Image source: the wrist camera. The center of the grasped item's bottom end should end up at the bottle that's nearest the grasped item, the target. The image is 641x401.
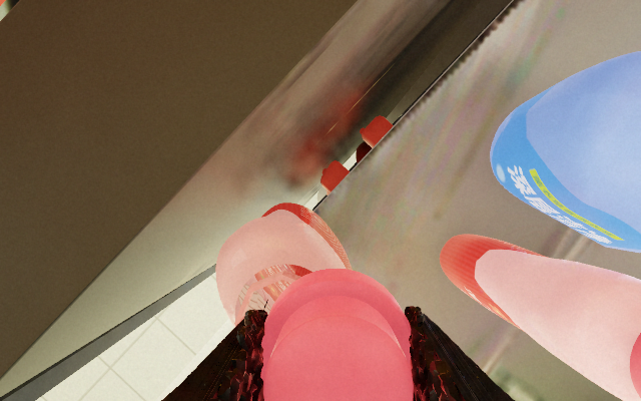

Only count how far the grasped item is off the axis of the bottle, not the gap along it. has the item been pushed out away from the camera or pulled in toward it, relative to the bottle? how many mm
pulled in toward the camera, 6 mm
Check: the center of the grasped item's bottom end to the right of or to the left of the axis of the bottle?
right
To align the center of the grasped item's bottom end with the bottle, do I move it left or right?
left
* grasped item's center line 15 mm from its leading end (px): (337, 365)
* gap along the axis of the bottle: 26 mm
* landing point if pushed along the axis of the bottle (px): (333, 310)
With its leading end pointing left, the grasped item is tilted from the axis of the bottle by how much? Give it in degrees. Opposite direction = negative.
-1
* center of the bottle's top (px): (282, 322)
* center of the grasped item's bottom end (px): (336, 340)
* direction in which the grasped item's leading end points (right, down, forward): [0.03, 0.01, 1.00]
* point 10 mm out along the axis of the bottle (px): (279, 333)
